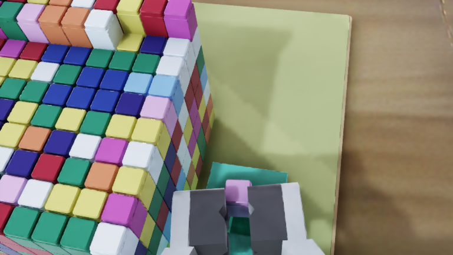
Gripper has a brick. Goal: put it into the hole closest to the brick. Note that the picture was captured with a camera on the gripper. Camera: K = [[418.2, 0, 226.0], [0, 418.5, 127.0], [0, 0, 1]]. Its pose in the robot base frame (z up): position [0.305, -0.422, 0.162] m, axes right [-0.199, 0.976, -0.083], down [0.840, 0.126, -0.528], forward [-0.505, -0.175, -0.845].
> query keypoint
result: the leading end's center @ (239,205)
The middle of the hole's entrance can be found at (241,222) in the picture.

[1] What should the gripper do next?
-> Turn the brick 7° clockwise, as seen from its top. Shift the brick 0.0030 m toward the viewer. Then slide it straight in.
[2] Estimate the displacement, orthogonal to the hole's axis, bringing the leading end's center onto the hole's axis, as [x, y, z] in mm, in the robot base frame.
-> [2.8, 0.9, 0.0]
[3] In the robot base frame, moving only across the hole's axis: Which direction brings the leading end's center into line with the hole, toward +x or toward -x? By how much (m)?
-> +x, 0.0028 m
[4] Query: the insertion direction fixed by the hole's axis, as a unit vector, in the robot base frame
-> [0.00, 0.00, -1.00]
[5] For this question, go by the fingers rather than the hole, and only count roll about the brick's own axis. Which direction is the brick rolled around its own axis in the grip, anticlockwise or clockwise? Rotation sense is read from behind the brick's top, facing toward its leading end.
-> clockwise
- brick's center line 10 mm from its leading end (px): (237,192)
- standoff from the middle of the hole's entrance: 0.0070 m
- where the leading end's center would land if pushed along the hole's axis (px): (240,213)
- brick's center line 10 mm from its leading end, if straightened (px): (237,193)
